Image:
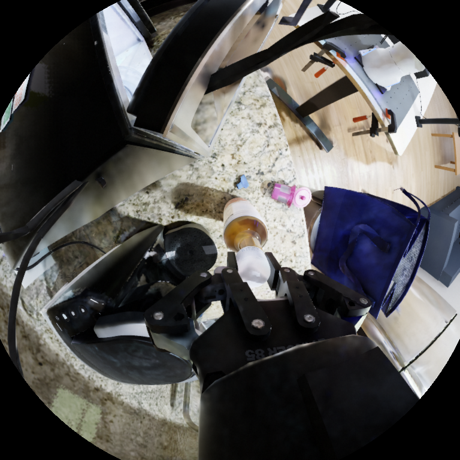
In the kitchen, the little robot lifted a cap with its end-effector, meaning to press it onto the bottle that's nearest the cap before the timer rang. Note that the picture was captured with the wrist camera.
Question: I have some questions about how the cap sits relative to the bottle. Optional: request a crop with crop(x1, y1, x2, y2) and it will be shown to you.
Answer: crop(200, 190, 300, 290)
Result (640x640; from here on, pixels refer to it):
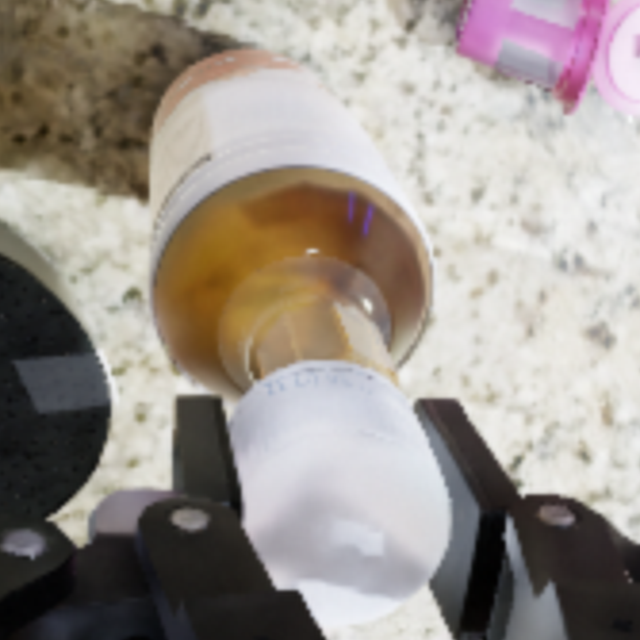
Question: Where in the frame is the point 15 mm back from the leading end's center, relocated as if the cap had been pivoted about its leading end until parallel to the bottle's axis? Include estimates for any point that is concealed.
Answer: (335, 511)
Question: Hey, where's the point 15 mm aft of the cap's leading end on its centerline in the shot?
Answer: (331, 502)
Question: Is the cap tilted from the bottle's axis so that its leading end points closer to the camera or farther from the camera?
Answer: farther
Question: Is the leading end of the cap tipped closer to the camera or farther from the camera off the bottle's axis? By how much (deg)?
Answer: 6 degrees farther
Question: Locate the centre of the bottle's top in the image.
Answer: (338, 413)
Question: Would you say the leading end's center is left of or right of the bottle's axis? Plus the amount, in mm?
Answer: 4.5 mm left
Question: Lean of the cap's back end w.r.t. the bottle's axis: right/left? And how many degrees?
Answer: 1 degree left
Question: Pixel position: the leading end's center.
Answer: (321, 455)
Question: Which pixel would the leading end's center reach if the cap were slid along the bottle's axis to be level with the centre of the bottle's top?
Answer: (295, 354)
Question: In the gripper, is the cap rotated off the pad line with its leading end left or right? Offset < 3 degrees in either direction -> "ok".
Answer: right
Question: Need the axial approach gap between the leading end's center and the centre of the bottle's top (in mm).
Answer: 34.9
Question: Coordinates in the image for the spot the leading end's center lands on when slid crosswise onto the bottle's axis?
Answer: (370, 520)
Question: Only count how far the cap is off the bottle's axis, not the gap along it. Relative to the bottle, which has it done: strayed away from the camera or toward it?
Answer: toward
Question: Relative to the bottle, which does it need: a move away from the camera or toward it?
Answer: away
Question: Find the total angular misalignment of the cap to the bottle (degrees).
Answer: 6
